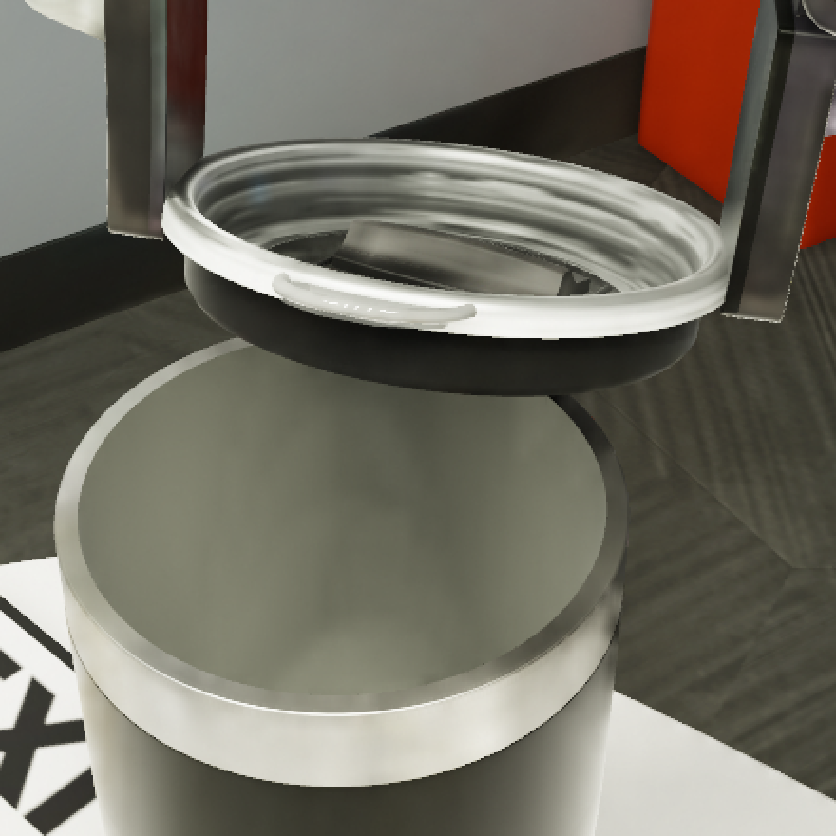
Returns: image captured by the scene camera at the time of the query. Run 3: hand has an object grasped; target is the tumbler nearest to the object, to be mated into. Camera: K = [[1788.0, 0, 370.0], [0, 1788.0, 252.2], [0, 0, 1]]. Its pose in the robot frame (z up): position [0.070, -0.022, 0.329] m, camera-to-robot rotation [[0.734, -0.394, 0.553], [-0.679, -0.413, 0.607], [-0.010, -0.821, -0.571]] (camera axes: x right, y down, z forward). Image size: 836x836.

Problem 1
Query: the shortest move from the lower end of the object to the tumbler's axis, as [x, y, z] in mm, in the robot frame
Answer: [-19.6, -3.0, 0.0]
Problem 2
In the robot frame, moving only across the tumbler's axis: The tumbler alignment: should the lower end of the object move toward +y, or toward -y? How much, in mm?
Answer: -y, 3.0 mm
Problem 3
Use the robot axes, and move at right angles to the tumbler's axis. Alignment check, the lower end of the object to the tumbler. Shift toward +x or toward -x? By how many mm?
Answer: -x, 19.6 mm
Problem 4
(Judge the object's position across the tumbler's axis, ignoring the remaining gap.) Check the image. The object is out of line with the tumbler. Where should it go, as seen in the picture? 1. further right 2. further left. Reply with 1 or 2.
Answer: 2
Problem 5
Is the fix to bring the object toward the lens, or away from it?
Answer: Toward the lens, 15.6 mm.
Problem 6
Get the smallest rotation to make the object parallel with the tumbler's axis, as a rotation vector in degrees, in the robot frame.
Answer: [9, -17, 0]
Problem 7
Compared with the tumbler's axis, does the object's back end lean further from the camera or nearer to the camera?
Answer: Further
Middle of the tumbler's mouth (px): [342, 492]
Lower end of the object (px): [439, 301]
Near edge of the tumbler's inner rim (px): [336, 697]
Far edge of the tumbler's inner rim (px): [346, 332]
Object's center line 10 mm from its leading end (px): [448, 225]
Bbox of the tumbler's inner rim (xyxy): [77, 333, 605, 695]
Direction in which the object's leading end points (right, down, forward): [-0.10, 0.95, 0.29]
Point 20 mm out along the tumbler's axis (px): [339, 366]
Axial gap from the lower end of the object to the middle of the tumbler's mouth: 17.9 mm
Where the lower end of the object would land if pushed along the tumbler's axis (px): [438, 411]
